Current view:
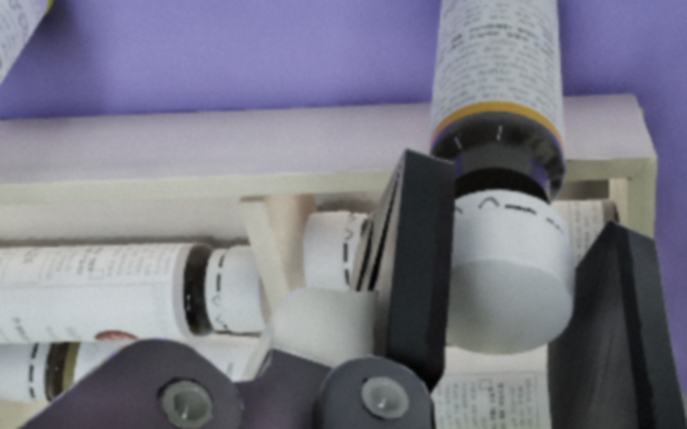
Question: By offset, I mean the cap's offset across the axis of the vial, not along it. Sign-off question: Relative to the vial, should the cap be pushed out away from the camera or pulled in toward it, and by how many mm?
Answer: Out away from the camera, 9.7 mm
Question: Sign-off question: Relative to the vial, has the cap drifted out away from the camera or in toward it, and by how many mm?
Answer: In toward the camera, 9.7 mm
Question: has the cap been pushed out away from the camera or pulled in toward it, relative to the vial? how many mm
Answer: pulled in toward the camera, 9.7 mm
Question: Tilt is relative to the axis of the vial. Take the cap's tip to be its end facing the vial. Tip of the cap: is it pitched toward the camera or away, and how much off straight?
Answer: Toward, 3°
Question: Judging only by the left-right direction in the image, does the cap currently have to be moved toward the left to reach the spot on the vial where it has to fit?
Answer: Yes
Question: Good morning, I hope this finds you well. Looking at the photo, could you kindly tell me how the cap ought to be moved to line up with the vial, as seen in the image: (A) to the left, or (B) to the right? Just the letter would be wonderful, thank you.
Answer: A
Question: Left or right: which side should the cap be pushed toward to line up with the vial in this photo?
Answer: left
